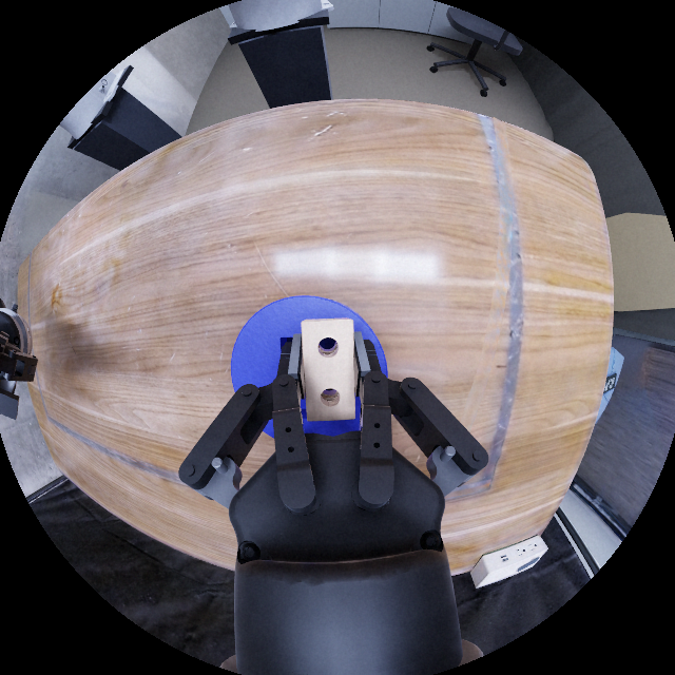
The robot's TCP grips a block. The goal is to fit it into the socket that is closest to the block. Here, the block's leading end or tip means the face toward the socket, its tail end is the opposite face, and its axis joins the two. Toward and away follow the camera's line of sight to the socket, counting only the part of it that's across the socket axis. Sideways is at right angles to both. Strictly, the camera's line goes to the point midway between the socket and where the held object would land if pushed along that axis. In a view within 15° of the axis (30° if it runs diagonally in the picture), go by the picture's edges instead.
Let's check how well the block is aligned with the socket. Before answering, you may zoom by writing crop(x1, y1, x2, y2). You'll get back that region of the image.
crop(230, 220, 420, 410)
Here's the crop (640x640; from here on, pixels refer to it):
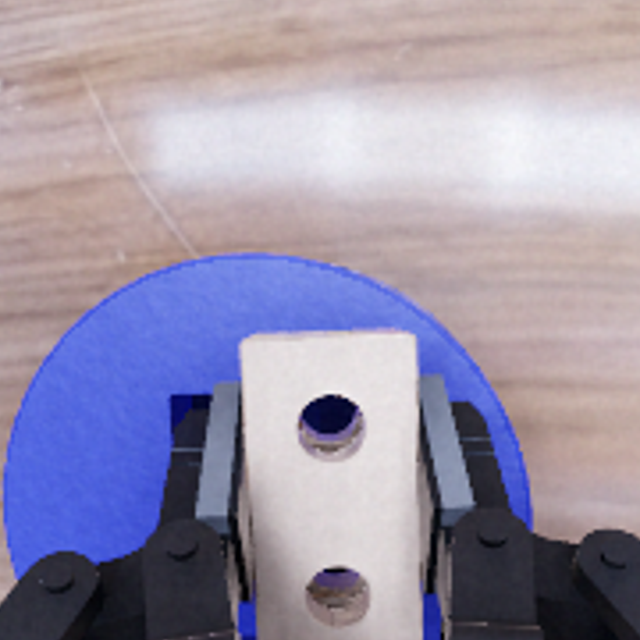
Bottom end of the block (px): (330, 478)
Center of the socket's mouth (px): (251, 537)
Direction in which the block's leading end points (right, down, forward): [-0.06, -0.11, 0.99]
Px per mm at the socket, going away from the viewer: 4.3
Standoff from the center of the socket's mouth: 3.6 mm
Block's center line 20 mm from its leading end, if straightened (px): (319, 504)
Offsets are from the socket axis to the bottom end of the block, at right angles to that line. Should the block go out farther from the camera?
Yes
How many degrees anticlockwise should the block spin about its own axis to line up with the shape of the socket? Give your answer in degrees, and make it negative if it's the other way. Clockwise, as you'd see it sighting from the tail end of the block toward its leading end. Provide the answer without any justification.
0
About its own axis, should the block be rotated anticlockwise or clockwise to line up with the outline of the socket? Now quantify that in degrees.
0°
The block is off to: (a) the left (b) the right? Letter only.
b
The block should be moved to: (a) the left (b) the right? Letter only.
a
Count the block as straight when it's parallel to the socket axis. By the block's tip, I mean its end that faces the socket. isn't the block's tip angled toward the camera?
no
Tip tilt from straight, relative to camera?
5° away from the camera.
